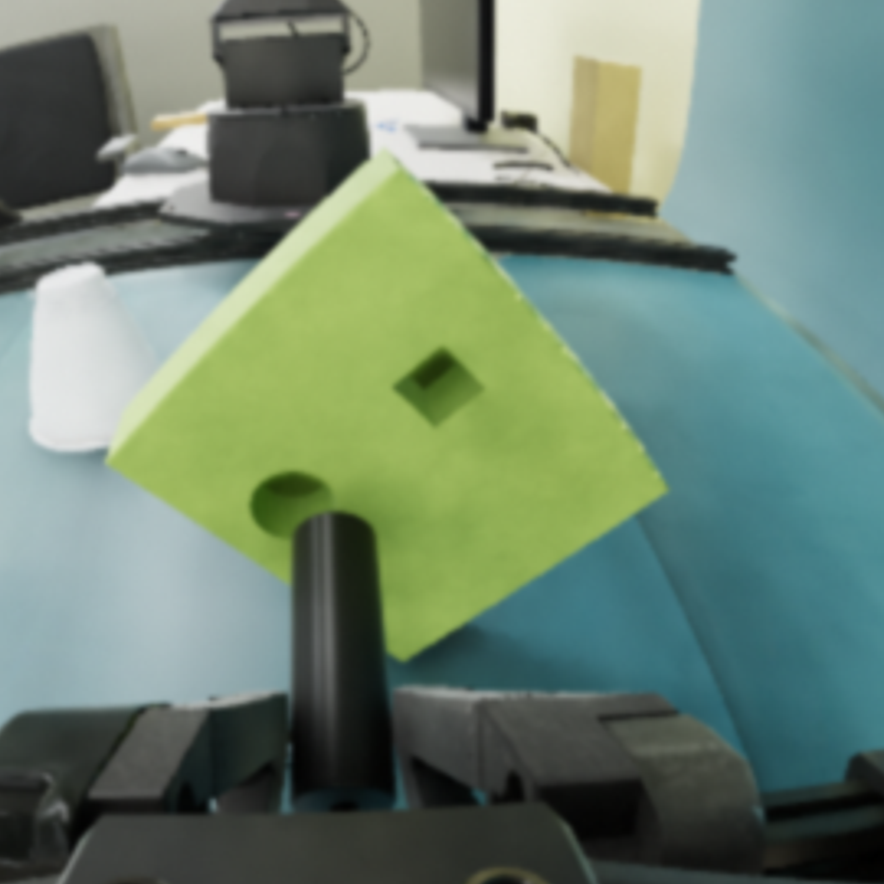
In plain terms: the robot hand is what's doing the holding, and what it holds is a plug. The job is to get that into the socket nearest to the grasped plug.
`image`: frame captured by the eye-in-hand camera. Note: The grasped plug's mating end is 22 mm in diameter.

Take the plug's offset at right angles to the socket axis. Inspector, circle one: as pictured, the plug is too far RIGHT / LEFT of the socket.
Right
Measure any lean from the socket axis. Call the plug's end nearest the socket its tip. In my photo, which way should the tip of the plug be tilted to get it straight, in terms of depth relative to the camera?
Away from the camera
